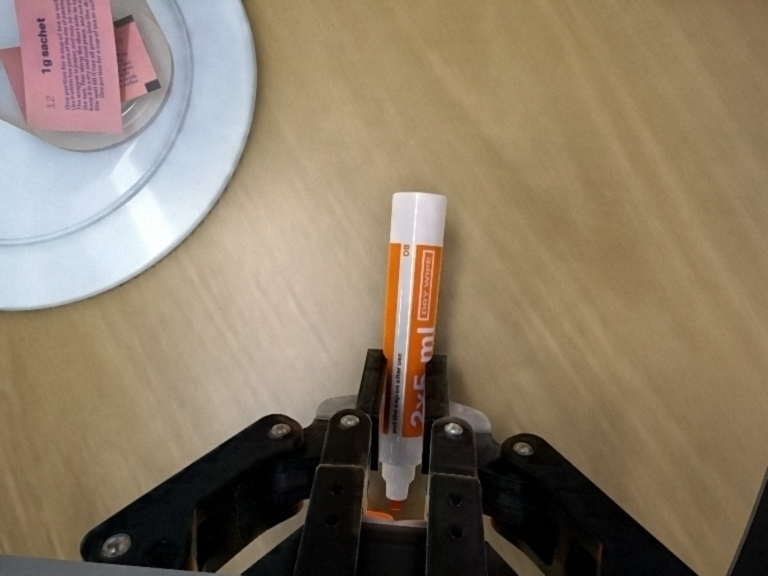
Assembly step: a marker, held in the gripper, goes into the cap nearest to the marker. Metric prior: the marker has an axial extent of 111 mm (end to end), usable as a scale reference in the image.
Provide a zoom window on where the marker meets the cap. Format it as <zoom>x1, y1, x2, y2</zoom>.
<zoom>350, 430, 490, 570</zoom>
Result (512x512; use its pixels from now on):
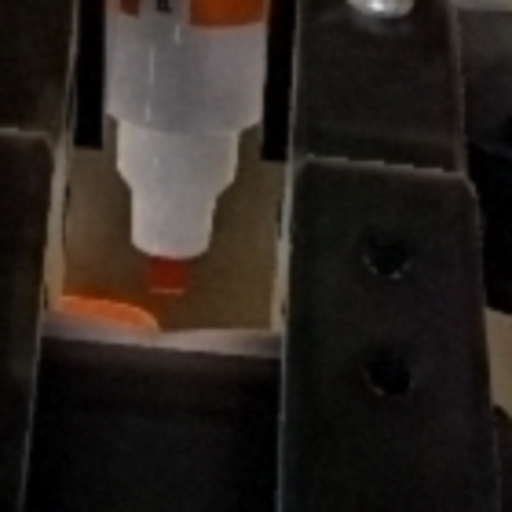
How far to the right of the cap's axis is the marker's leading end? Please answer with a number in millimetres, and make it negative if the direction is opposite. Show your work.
Leading end at (165, 298), cap at (81, 315)
Gap along the axis ≈ 2.7 mm
Pushed straight in, it lands at (163, 328)
Its miss has a component of 82.9 px to the right
Scale that way ≈ 10.37 px/mm
Offset = 82.9 / 10.37 = 8.0 mm
Final answer: 8.0
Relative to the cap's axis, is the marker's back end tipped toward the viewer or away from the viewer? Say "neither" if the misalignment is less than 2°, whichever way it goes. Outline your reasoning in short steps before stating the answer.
If it were straight, the marker would be seen about 78° from end-on
It's seen about 66° from end-on
Its back end leans 78 - 66 = 12° toward the viewer, so its leading end points away from the viewer
Final answer: Toward
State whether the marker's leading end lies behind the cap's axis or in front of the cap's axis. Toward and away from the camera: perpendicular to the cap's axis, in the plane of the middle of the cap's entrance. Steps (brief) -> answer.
Leading end at (165, 298), cap at (81, 315)
Gap along the axis ≈ 2.7 mm
Pushed straight in, it lands at (163, 328)
Its miss has a component of 6.0 px toward the viewer
Scale that way ≈ 2.49 px/mm
Offset = 6.0 / 2.49 = 2.4 mm
Final answer: In front
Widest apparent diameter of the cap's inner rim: 131 px
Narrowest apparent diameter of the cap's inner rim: 31 px
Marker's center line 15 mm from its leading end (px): (177, 145)
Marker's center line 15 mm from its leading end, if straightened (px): (177, 137)
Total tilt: 12°
